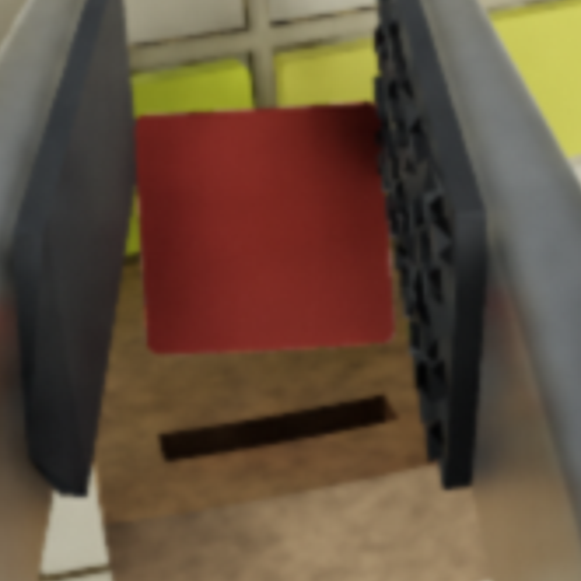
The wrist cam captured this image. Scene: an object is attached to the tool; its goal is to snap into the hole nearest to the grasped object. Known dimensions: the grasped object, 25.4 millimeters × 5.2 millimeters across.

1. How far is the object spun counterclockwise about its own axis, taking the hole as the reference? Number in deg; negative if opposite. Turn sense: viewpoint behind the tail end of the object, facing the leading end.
-13
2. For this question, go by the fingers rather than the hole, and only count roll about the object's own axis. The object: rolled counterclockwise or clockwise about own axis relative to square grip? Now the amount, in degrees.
2° clockwise
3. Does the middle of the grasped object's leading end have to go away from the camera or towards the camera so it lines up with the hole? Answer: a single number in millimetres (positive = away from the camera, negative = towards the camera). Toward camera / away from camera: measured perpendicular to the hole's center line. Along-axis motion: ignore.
3.7
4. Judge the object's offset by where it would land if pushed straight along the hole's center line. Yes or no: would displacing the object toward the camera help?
No
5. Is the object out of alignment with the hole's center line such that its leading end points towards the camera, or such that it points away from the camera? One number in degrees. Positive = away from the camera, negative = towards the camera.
-18
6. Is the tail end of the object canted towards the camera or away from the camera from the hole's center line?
away
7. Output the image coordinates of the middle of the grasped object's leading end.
(271, 346)
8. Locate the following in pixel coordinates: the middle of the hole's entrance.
(278, 428)
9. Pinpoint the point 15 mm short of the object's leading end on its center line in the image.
(263, 207)
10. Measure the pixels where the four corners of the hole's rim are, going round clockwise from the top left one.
(157, 434), (383, 394), (399, 419), (164, 462)
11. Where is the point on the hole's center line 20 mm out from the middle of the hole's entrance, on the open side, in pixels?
(263, 273)
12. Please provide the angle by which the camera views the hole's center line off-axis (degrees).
57
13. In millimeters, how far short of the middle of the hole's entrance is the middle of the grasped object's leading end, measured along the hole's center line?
13.0 mm
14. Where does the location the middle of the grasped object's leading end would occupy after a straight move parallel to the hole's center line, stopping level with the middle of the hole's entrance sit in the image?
(281, 446)
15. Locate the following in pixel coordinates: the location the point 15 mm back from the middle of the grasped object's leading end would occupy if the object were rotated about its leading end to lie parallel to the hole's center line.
(260, 218)
